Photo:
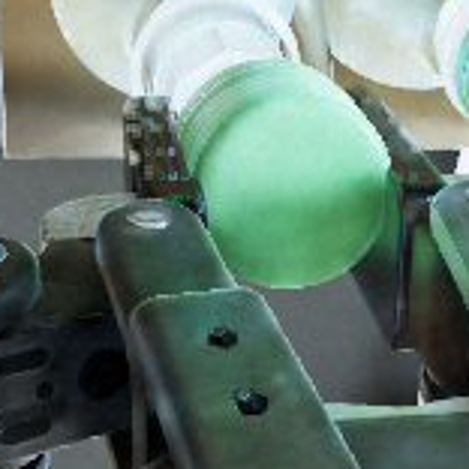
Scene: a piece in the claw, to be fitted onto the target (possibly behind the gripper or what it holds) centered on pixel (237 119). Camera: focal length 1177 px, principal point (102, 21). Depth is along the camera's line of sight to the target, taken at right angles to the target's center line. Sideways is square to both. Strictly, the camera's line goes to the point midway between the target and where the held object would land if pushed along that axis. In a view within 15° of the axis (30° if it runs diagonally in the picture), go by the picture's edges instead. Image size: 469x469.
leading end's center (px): (265, 151)
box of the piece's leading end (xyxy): [169, 57, 359, 242]
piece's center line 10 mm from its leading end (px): (280, 174)
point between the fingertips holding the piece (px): (246, 154)
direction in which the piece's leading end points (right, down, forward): [-0.06, -0.19, 0.98]
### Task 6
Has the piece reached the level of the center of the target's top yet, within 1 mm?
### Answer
no
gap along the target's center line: 6.2 mm
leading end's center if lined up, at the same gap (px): (245, 136)
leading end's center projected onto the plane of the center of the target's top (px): (256, 133)
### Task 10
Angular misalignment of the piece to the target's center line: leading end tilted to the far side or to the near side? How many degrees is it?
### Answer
far side, 6.5°
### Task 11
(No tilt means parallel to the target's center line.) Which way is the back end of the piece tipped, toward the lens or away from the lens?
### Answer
Toward the lens
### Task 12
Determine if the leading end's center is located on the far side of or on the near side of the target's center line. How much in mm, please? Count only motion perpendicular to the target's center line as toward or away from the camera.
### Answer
far side, 3.2 mm
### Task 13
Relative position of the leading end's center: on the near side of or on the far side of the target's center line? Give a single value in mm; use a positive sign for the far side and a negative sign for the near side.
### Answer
3.2
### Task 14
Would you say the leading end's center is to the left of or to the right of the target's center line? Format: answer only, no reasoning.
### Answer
right
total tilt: 7.0°
